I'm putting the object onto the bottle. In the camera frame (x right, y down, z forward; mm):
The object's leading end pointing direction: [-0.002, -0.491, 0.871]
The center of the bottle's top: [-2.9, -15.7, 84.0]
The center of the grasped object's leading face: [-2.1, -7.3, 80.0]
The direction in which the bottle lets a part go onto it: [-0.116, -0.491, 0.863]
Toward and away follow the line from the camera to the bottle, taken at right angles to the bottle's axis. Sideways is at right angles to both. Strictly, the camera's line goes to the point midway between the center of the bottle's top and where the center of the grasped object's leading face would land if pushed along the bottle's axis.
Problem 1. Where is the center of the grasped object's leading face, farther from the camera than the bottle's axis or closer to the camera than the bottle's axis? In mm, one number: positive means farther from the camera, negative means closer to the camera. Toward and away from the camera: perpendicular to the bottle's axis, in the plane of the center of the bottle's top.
5.2

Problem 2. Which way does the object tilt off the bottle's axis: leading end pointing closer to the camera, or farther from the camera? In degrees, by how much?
2° farther

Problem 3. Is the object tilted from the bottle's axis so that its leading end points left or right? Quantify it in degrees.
6° right
